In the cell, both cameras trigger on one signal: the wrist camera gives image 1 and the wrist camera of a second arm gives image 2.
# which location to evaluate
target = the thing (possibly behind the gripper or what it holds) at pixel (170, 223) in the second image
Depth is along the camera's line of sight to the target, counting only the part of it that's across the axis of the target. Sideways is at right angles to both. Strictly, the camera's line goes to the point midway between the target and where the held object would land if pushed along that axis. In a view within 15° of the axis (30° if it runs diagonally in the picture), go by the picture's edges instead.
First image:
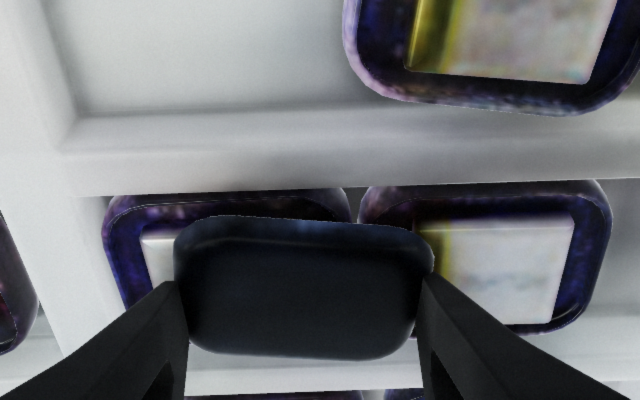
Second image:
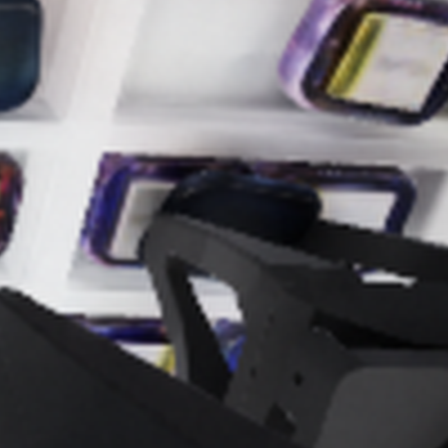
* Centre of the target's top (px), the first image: [226, 289]
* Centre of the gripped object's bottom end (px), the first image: [300, 292]
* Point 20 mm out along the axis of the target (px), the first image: [213, 372]
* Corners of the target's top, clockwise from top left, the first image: [136, 239], [297, 231], [306, 333], [164, 339]
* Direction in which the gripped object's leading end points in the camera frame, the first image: [-0.01, -0.69, 0.73]
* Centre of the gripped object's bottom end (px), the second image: [227, 227]
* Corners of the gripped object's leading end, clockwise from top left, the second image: [187, 164], [335, 189], [264, 286], [122, 264]
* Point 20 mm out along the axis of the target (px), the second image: [208, 268]
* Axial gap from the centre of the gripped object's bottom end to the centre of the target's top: 4 mm
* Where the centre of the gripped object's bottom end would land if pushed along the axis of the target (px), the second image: [220, 220]
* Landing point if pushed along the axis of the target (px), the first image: [300, 279]

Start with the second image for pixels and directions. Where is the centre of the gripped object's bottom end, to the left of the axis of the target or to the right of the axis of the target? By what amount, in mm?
Right, 11 mm

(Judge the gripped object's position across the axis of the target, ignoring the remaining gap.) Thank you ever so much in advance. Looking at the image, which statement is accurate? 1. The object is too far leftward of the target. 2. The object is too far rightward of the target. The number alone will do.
2

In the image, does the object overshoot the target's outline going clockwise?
Yes.

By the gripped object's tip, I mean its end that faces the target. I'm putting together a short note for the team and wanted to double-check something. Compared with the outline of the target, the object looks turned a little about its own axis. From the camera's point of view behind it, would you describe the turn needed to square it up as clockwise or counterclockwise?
Counterclockwise

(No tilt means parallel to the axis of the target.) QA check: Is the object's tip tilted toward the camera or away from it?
The tip is tilted 5° toward the camera.

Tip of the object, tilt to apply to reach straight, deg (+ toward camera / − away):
-5°

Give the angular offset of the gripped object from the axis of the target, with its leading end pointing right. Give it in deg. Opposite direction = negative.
+5
